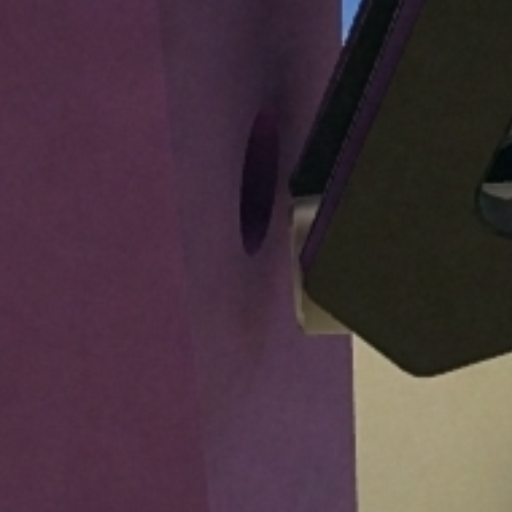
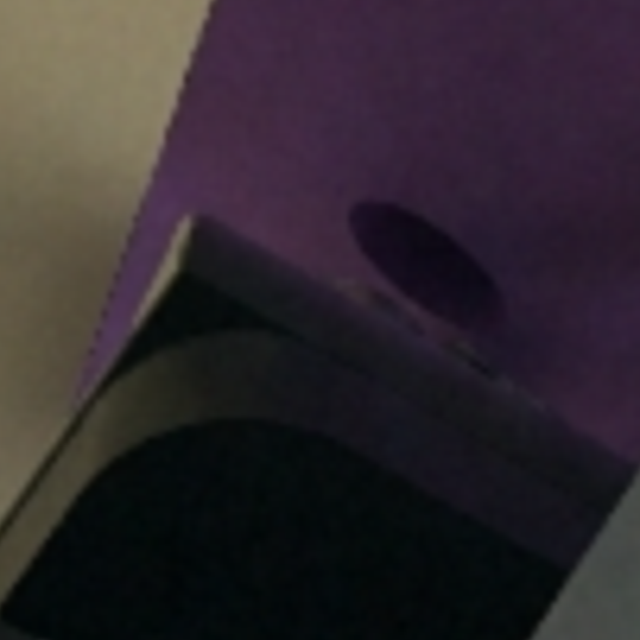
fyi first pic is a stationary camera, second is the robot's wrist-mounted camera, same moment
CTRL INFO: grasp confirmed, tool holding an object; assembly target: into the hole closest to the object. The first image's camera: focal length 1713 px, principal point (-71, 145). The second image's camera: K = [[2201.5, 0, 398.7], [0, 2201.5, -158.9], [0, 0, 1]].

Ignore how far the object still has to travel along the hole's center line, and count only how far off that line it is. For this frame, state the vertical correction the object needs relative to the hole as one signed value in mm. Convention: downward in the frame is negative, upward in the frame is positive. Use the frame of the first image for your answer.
+7 mm
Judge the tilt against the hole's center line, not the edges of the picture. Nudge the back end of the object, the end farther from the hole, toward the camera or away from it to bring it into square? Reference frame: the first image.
Toward the camera
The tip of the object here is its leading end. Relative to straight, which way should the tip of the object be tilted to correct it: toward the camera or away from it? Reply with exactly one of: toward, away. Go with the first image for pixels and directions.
away
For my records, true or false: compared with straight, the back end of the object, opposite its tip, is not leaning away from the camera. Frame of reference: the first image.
False
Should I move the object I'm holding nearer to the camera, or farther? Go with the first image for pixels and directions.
I should move it nearer.
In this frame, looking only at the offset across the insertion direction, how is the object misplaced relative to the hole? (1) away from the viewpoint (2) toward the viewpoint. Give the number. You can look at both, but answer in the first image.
1
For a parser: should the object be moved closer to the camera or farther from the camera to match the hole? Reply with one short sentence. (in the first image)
It should be moved closer to the camera.
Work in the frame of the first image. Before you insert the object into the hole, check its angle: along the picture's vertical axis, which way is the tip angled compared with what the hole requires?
Down
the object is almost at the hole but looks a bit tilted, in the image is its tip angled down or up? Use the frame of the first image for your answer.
its tip is angled down.
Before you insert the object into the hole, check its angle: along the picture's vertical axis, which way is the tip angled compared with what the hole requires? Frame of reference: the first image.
Down
